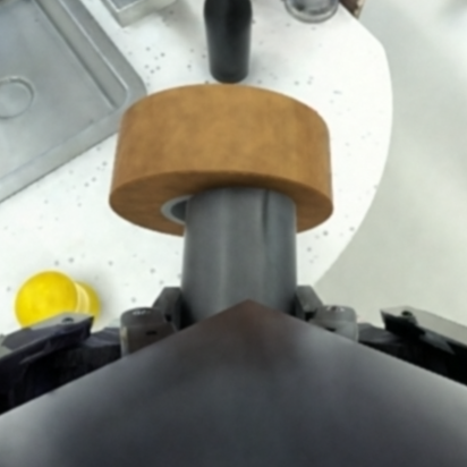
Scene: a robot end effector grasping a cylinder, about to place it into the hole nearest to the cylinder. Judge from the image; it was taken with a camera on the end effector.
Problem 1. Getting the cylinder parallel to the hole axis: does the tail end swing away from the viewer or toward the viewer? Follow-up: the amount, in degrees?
0°
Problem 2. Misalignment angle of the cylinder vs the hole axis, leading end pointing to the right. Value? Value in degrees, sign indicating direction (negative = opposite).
0
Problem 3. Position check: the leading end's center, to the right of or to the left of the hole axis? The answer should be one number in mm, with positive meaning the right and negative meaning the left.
8
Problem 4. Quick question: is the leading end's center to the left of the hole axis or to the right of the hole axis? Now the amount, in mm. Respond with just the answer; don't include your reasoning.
8 mm right
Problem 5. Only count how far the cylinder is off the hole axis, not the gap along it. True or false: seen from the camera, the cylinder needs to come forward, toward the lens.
False
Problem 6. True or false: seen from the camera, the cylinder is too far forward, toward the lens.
True
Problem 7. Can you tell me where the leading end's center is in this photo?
[241, 205]
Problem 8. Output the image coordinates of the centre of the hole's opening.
[222, 213]
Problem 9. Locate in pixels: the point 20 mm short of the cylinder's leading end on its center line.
[240, 255]
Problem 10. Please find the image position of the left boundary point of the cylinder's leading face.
[186, 204]
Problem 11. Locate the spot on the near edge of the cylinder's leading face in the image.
[243, 186]
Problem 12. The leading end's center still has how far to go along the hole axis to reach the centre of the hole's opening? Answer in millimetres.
1 mm
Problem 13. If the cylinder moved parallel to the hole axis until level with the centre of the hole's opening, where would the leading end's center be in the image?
[241, 202]
